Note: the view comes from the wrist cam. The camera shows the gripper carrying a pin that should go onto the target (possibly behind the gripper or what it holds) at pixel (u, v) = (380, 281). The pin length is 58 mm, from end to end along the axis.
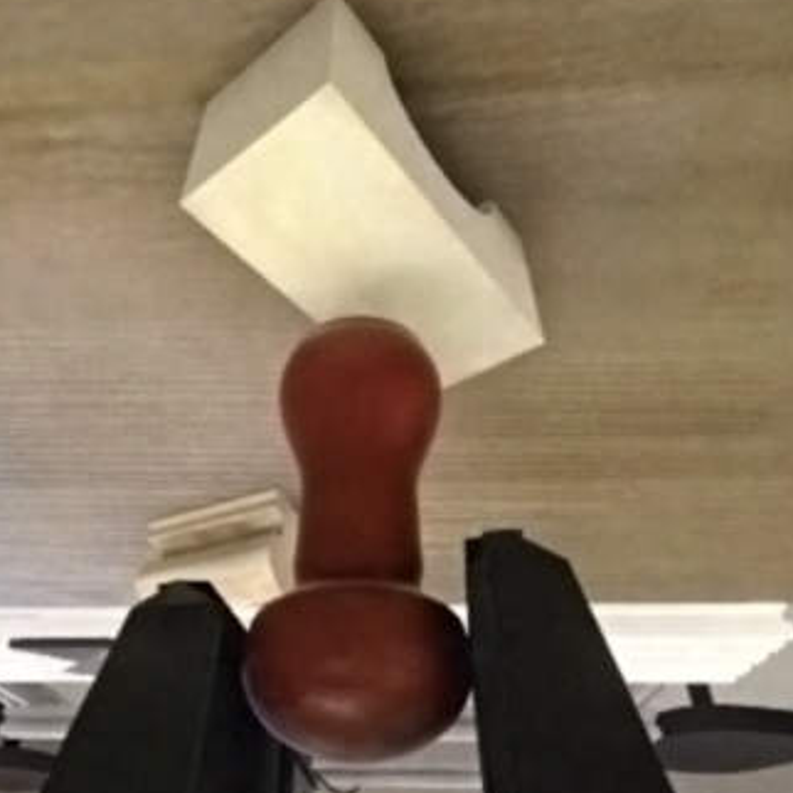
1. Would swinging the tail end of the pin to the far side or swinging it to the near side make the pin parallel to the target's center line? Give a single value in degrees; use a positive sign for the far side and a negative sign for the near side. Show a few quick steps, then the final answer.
If it were straight, the pin would be seen about 48° from end-on
It's seen about 51° from end-on
Its tail end leans 51 - 48 = 3° to the far side, so its leading end points to the near side
Answer: -3
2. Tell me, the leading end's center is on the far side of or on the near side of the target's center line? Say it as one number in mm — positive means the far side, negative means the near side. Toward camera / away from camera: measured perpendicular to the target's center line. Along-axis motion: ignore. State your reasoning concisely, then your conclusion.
Leading end at [360, 358], target at [380, 281]
Gap along the axis ≈ 9.6 mm
Pushed straight on, it lands at [360, 317]
Its miss has a component of 35.7 px to the far side
Scale that way ≈ 4.39 px/mm
Offset = 35.7 / 4.39 = 8.1 mm
Answer: 8.1
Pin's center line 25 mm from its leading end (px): [358, 496]
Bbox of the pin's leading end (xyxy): [292, 312, 428, 397]
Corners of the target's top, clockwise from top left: [176, 204], [329, 80], [546, 344], [411, 405]
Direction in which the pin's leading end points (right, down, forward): [0.02, -0.82, 0.58]
